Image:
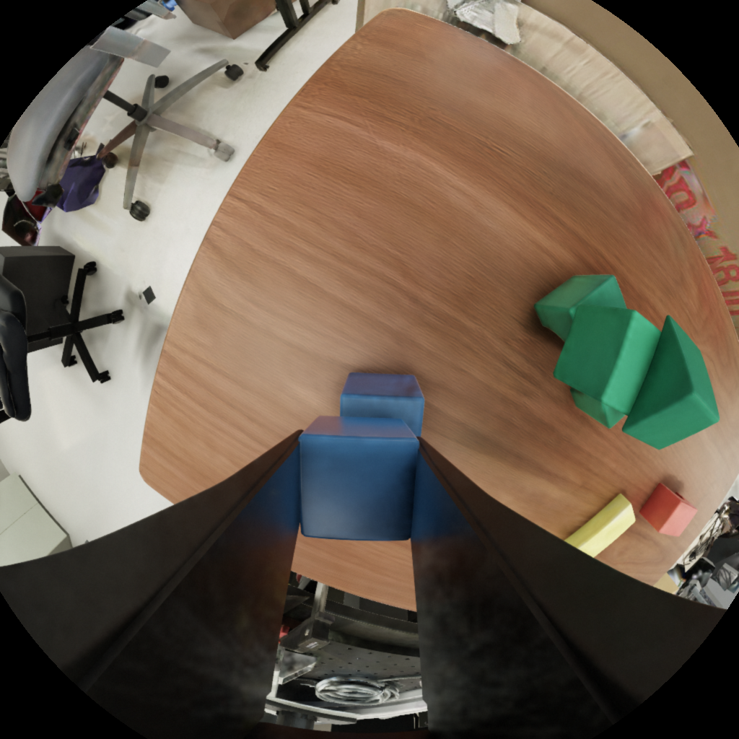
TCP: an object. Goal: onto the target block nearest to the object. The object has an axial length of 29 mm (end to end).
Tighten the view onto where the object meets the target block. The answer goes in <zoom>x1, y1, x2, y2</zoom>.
<zoom>200, 290, 510, 600</zoom>
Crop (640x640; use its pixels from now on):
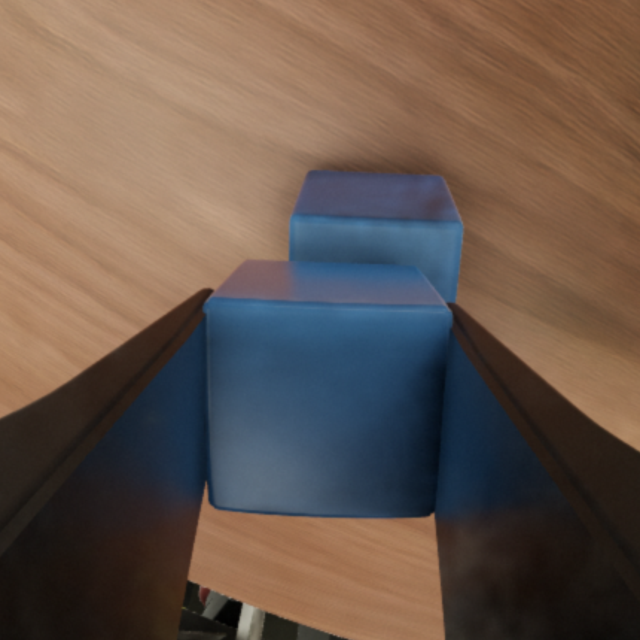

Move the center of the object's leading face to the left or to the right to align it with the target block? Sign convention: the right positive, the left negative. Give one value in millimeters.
7.1

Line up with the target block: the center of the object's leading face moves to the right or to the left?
Right

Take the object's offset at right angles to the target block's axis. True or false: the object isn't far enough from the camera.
True

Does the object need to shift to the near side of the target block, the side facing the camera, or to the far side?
far

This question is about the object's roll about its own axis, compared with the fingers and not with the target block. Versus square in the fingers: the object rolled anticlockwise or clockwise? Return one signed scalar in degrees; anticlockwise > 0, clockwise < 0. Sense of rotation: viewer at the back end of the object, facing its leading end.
1

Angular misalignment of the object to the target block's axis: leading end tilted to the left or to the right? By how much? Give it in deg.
Left, 2 degrees

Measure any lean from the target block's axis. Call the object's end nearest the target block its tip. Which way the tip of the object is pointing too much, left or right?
It points too much to the left.

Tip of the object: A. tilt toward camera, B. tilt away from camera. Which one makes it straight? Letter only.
A

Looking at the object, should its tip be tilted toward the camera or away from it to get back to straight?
toward
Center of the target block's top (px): (367, 377)
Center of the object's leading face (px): (327, 347)
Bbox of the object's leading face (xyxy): [240, 257, 420, 427]
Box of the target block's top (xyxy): [287, 215, 466, 495]
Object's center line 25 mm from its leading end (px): (324, 406)
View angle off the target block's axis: 34 degrees
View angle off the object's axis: 17 degrees
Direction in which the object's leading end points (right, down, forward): [-0.02, 0.00, 1.00]
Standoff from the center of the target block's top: 6.4 mm
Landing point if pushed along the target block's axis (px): (330, 327)
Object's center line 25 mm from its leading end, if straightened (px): (315, 447)
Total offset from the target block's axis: 12.1 mm
